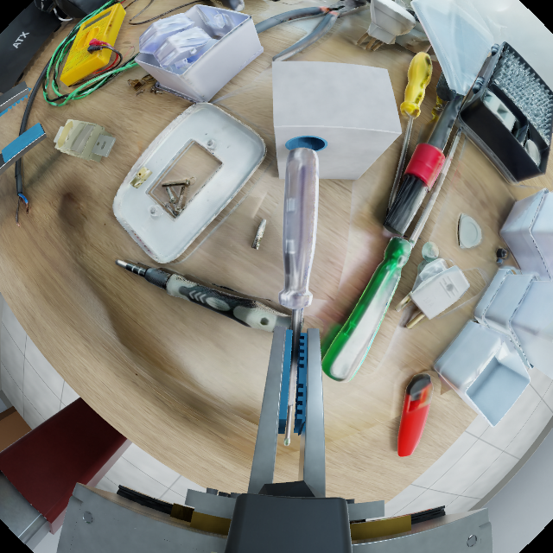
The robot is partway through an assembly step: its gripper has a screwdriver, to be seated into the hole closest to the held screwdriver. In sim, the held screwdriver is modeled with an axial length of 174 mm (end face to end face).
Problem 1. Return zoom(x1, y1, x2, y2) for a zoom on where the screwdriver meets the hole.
zoom(200, 100, 360, 260)
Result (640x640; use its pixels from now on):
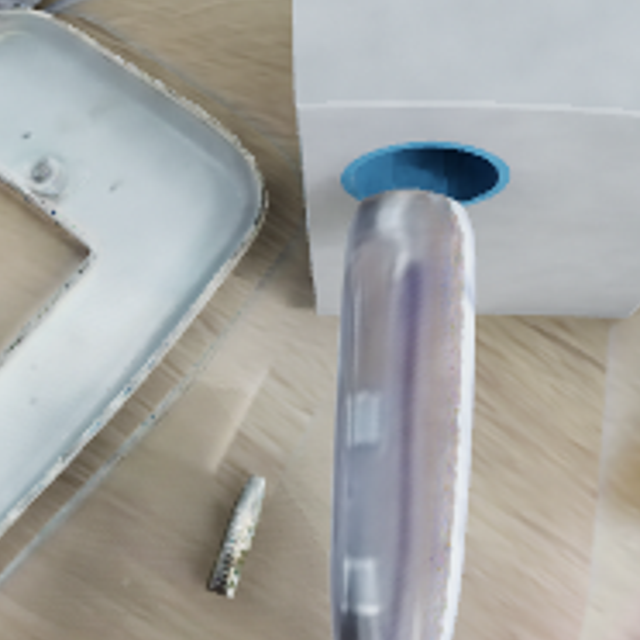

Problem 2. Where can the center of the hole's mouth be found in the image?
(425, 178)

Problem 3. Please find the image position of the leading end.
(411, 203)

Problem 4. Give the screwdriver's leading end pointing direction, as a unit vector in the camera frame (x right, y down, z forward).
[0.05, -0.99, -0.09]

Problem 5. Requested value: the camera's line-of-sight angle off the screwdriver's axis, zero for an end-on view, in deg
67 degrees

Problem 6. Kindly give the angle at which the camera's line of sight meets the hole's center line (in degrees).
65 degrees

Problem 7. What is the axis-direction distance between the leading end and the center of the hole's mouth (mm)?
4 mm

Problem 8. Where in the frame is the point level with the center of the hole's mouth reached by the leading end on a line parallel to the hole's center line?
(409, 179)
